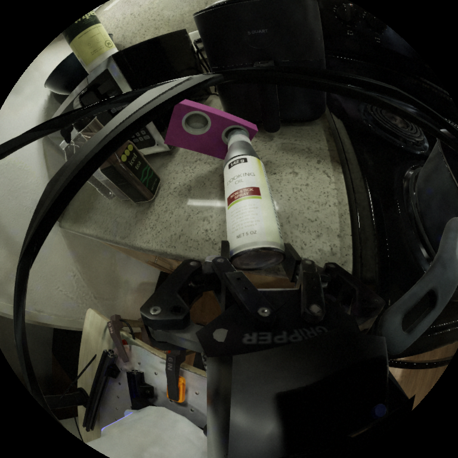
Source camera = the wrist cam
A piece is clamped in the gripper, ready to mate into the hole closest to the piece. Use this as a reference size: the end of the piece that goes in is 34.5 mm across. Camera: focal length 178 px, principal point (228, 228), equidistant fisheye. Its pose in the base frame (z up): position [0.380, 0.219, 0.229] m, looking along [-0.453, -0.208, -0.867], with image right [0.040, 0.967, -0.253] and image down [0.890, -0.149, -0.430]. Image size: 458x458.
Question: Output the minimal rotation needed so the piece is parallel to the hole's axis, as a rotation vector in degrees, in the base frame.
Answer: [0, 4, -2]
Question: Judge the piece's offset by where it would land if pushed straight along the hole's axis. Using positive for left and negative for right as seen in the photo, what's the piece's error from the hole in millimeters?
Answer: -3.7 mm
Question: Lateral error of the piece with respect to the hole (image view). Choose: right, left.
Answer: Right
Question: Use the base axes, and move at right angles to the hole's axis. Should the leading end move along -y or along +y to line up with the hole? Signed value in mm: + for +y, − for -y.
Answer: -3.5
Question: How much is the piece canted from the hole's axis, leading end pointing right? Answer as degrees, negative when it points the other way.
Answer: -1
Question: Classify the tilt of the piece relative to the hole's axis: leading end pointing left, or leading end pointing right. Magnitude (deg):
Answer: left, 1°
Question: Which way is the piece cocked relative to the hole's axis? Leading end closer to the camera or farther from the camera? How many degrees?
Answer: farther, 4°
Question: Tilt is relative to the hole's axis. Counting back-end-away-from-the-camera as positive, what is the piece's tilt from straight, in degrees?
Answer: -4 degrees
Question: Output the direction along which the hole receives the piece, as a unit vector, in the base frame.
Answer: [-1.00, 0.00, 0.00]
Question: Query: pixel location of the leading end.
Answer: (237, 137)
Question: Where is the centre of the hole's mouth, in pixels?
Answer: (235, 136)
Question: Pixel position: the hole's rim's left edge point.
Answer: (224, 137)
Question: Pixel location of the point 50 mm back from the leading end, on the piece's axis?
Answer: (240, 154)
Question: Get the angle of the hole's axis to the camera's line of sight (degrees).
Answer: 33°
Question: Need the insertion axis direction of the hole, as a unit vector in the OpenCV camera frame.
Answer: [-0.04, -0.89, 0.45]
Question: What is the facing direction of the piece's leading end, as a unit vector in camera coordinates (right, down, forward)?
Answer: [-0.05, -0.86, 0.51]
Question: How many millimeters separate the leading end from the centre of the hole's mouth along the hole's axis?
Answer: Unclear from this far: probably 0 to 6 mm. A closer look would settle it.
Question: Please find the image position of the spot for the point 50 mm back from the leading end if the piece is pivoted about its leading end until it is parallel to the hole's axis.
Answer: (240, 155)
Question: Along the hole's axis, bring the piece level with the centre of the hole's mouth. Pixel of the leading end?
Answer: (237, 137)
